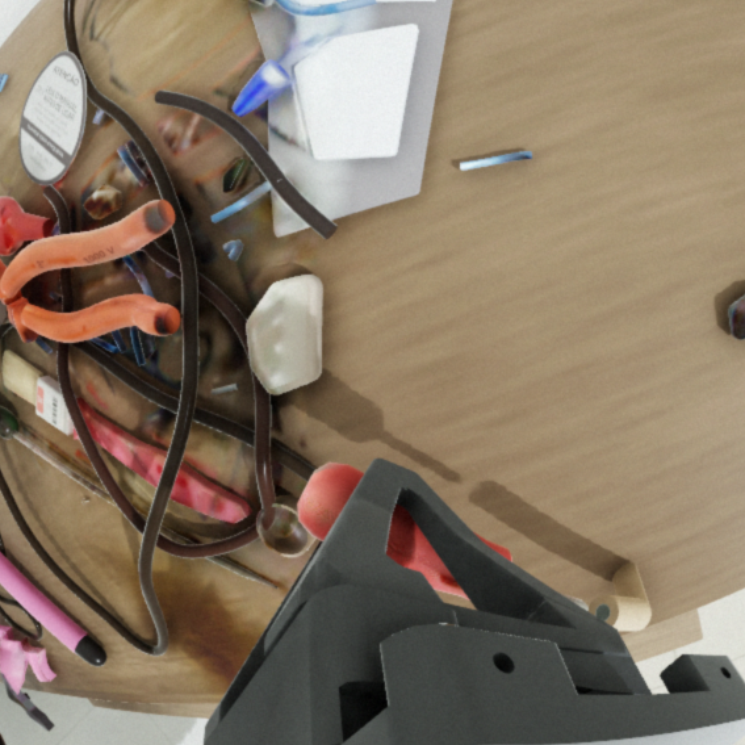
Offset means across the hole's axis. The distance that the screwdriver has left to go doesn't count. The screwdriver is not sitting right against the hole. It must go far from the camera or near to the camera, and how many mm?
Near to the camera, by 2.7 mm.

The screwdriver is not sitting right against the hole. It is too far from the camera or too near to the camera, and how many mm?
Too far from the camera, by 2.7 mm.

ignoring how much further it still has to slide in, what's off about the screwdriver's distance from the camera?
it's too far

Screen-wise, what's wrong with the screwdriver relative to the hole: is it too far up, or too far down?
It's too far up on the screen.

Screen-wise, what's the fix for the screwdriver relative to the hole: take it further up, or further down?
Take it further down on the screen.

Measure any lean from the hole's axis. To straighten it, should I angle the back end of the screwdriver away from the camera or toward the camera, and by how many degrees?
Toward the camera, 20 degrees

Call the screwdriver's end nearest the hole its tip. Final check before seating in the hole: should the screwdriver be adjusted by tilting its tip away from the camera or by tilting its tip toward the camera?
It should be adjusted by tilting its tip 20° away from the camera.

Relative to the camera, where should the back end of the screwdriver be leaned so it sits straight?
Toward the camera

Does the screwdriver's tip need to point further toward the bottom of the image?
No

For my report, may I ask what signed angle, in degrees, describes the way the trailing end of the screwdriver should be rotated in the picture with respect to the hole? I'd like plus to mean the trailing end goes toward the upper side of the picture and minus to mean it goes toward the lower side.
-12°
